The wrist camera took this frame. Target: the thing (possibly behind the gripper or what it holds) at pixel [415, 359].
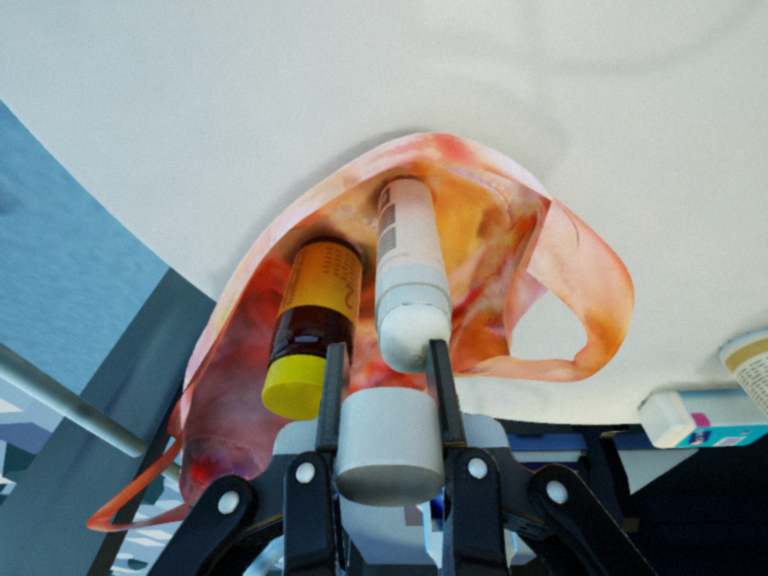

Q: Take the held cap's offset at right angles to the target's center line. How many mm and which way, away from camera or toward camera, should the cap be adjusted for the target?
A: 2 mm toward the camera.
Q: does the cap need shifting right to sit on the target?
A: yes
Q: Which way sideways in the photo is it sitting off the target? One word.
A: left
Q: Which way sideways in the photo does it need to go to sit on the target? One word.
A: right
